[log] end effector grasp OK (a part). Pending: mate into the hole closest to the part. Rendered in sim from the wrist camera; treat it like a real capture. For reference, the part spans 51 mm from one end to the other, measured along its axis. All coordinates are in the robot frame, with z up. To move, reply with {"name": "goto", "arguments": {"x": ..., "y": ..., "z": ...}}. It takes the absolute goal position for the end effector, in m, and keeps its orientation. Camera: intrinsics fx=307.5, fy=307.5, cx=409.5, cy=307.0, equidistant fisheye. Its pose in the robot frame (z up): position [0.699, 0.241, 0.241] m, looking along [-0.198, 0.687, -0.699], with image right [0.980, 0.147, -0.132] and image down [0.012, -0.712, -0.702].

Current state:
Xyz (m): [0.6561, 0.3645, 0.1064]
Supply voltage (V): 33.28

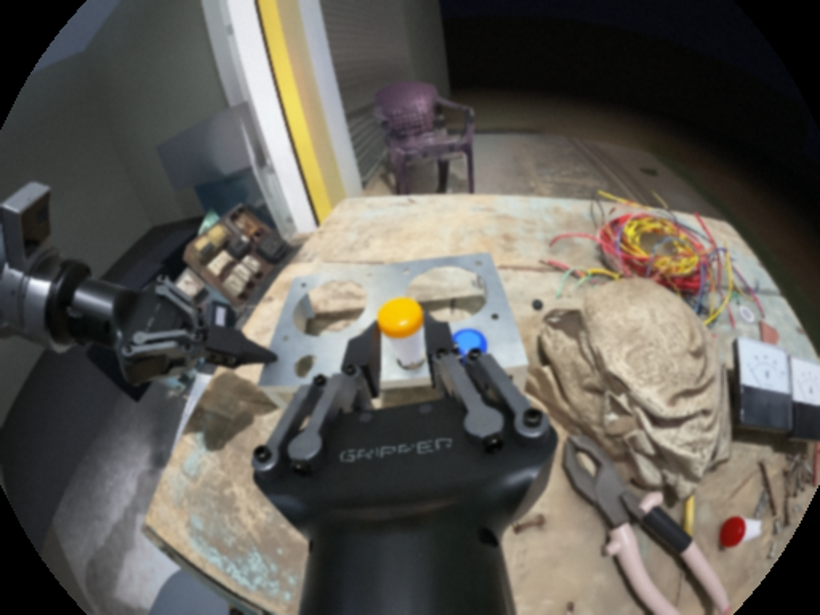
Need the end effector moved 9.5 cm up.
{"name": "goto", "arguments": {"x": 0.6561, "y": 0.3645, "z": 0.2014}}
